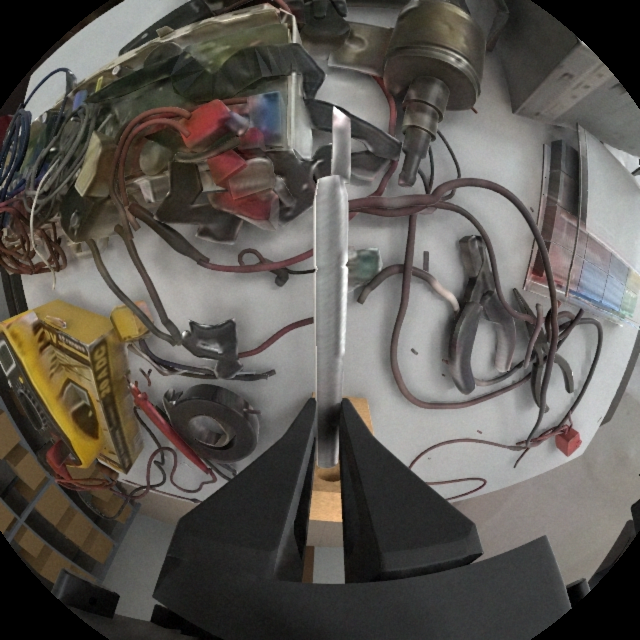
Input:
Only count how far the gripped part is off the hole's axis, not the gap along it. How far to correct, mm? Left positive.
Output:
-3.1 mm
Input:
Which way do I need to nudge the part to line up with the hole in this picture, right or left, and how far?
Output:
Right, 3.1 mm
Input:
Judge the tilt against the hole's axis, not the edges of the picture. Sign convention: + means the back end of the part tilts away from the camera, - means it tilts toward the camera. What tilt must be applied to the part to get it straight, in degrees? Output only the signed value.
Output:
+7
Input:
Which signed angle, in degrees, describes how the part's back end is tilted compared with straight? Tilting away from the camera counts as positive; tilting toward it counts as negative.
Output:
-7°
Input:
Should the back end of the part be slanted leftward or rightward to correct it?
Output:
It should be slanted rightward.
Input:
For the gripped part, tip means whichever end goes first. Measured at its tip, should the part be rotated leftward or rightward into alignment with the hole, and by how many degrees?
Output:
Leftward, 7°
